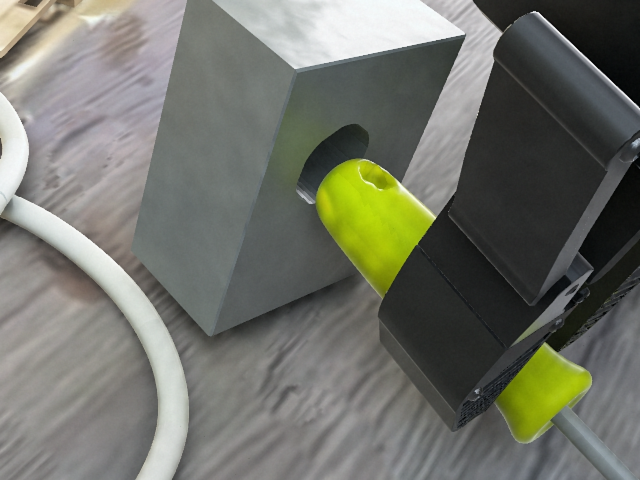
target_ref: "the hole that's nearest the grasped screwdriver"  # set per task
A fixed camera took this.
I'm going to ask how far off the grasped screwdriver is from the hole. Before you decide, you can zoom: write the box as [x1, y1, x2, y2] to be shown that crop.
[220, 90, 430, 300]
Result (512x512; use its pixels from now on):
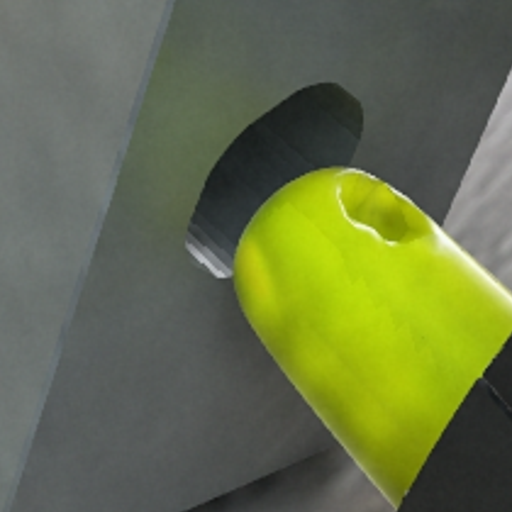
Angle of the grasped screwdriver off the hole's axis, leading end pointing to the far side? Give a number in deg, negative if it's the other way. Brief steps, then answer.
Leading end at (278, 209)
20 mm back along its center line: (389, 327)
If it were straight, that would be at (396, 314)
The difference has a component of 4.5 px to the far side
At about 3.63 px/mm, that's 4.5 / 3.63 = 1.2 mm
Its back end leans asin(1.2 / 20) = 3° that way, so its leading end points to the near side
Answer: -3
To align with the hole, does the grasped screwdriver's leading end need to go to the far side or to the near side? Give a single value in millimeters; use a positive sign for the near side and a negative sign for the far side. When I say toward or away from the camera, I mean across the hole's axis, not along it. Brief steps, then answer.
Leading end at (278, 209), hole at (276, 182)
Gap along the axis ≈ 0.6 mm
Pushed straight in, it lands at (275, 207)
Its miss has a component of 15.6 px to the far side
Scale that way ≈ 4.13 px/mm
Offset = 15.6 / 4.13 = 3.8 mm
Answer: +3.8
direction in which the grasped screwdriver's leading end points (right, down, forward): [-0.62, -0.69, 0.38]
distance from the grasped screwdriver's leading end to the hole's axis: 4.4 mm
